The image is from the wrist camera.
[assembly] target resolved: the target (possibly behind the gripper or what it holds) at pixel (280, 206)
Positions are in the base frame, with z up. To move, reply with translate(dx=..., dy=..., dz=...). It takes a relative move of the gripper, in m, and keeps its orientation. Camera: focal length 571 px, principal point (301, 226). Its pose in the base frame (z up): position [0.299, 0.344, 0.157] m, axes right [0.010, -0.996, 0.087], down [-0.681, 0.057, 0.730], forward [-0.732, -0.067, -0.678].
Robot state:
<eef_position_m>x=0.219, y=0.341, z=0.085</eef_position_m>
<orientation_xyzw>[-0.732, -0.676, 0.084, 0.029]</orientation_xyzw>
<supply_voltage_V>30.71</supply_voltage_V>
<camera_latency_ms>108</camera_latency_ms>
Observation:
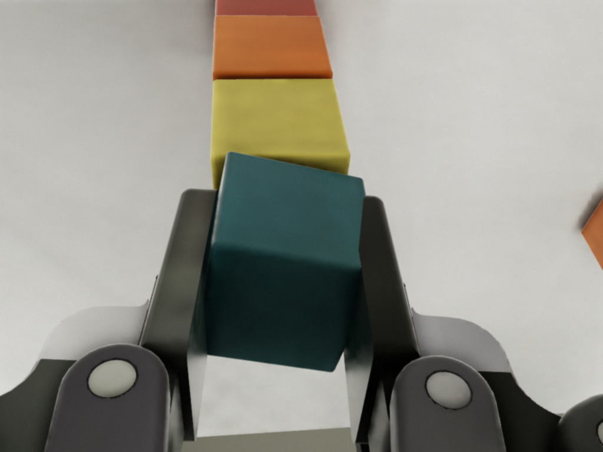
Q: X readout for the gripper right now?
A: 0.219
